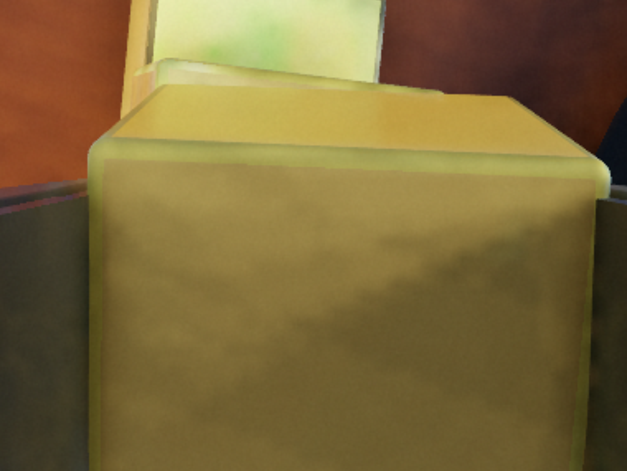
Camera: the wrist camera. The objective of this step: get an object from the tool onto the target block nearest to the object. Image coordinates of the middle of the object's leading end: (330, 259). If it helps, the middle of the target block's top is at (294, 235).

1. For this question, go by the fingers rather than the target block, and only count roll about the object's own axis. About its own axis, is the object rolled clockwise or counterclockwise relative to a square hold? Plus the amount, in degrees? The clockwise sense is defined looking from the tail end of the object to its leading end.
Clockwise, 2.3°

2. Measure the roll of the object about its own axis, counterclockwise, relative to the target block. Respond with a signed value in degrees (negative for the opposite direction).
4.0

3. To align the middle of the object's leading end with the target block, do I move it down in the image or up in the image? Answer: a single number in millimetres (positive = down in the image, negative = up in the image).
-0.4

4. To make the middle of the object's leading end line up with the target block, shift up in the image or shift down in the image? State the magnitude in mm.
Up, 0.4 mm

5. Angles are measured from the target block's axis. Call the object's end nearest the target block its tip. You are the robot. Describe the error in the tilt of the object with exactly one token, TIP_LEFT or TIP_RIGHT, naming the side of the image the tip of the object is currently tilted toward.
TIP_RIGHT

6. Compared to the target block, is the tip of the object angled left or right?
Right.

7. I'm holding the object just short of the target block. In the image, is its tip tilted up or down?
Up
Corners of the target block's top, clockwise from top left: (158, 54), (453, 88), (421, 402), (126, 390)
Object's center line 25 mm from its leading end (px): (340, 369)
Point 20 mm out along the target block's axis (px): (353, 264)
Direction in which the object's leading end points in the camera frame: [-0.01, -0.18, 0.98]
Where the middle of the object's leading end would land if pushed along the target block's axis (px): (292, 239)
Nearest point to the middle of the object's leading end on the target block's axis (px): (334, 254)
